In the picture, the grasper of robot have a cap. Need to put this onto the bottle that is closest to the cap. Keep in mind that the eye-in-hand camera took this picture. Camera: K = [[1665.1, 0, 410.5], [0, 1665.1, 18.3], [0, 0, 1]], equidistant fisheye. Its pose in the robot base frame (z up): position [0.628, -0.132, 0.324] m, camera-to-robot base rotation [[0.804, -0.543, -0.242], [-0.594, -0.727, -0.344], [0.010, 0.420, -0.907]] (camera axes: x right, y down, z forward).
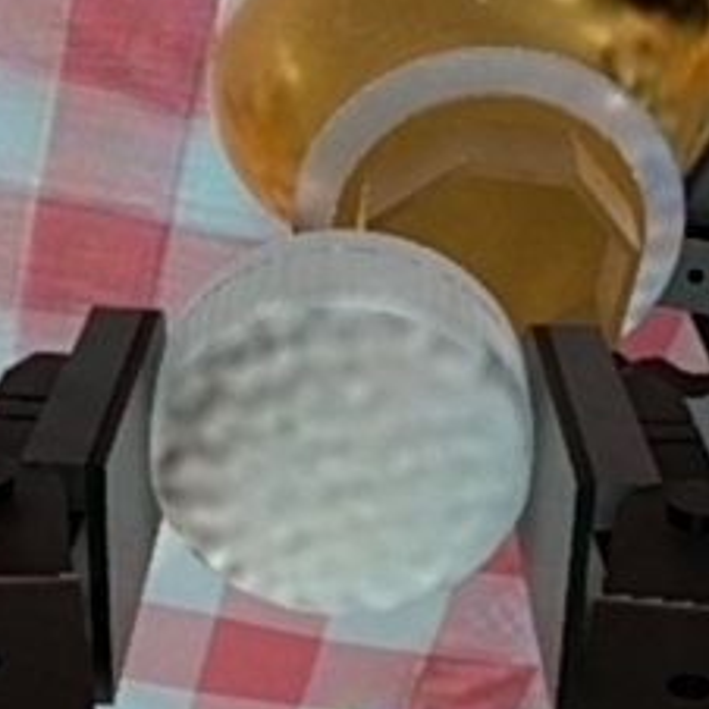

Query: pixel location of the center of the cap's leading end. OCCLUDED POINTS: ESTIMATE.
(343, 394)
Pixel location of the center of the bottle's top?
(494, 288)
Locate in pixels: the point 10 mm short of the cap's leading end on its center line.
(341, 449)
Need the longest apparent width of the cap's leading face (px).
366 px
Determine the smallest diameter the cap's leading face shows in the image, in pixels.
313 px
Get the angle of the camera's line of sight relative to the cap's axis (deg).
30 deg
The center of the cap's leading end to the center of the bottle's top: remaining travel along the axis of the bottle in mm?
10.6 mm
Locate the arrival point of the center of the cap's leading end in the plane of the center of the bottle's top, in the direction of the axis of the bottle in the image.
(345, 331)
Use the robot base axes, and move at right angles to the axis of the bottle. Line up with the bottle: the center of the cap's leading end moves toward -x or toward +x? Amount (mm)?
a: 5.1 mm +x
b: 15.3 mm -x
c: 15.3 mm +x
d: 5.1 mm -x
c
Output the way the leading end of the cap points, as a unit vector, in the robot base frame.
[-0.09, -0.10, -0.99]
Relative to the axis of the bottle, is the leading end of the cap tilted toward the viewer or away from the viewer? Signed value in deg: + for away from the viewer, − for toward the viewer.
8
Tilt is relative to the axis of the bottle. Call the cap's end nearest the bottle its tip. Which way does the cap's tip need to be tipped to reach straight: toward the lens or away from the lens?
Toward the lens, by 8°.
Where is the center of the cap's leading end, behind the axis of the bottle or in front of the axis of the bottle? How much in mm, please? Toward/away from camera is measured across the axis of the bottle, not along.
behind, 4.9 mm
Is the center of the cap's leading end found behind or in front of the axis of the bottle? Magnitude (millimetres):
behind, 4.9 mm
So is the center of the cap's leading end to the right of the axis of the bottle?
no
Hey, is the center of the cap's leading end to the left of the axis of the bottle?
yes
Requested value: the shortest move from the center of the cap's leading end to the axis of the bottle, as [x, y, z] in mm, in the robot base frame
[15.3, -4.7, 0.0]
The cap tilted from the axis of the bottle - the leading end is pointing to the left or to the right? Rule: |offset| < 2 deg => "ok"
ok
